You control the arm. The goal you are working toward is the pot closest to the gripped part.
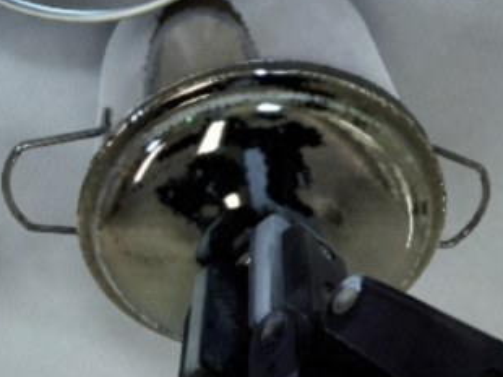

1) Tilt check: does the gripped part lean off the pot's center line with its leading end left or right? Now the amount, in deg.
Right, 2°
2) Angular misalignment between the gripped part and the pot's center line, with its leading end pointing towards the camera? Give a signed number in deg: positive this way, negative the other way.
-1
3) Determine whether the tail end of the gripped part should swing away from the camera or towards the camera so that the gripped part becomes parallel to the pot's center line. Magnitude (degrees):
Away, 1°
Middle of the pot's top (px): [262, 217]
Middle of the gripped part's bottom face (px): [263, 230]
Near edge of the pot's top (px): [236, 62]
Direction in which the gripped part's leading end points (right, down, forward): [-0.06, -0.61, 0.79]
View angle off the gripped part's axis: 42°
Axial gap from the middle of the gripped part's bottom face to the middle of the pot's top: 5 mm
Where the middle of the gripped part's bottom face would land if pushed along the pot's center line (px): [261, 218]
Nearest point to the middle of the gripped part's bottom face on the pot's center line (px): [264, 229]
